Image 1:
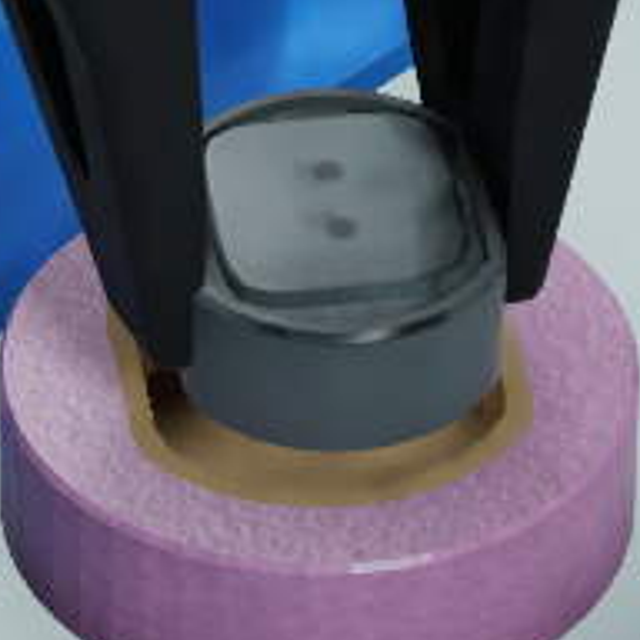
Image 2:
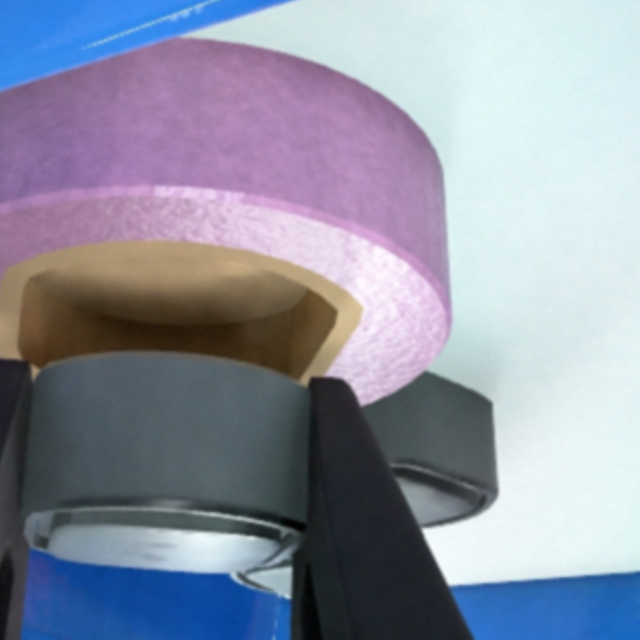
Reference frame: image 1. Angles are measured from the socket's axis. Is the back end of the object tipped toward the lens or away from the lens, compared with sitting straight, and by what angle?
Toward the lens, 5°

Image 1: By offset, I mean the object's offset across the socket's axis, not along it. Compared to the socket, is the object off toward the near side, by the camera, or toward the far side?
Toward the near side, 2.6 mm.

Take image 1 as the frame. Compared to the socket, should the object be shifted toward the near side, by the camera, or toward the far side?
Toward the far side, 2.6 mm.

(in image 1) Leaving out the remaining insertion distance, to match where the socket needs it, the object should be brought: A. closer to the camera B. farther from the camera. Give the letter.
B

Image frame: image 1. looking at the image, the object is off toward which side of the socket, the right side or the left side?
the right side

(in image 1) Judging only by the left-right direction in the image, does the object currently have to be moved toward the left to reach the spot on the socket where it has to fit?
Yes

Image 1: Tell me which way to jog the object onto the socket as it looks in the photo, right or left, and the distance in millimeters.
Left, 0.9 millimeters
